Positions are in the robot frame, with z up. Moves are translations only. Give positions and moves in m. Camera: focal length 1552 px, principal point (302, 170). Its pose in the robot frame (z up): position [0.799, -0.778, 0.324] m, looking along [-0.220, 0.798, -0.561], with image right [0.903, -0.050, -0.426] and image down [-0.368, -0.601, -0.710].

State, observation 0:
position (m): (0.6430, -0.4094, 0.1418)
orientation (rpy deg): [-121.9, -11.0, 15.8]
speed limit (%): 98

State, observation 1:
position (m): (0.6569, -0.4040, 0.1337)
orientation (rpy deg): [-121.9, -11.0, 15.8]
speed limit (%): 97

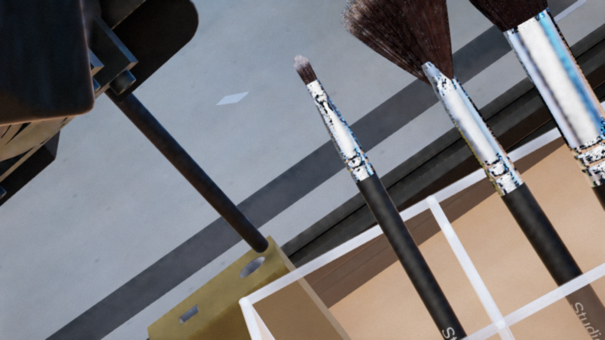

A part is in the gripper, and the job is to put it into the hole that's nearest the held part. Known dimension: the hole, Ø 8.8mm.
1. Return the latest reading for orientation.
[-121.9, -11.0, 15.8]
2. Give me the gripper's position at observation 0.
(0.6430, -0.4094, 0.1418)
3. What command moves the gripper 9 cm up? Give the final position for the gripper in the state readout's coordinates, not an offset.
(0.6569, -0.4040, 0.2237)
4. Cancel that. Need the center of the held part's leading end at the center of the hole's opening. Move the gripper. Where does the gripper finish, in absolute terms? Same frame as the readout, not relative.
(0.6511, -0.4054, 0.1304)
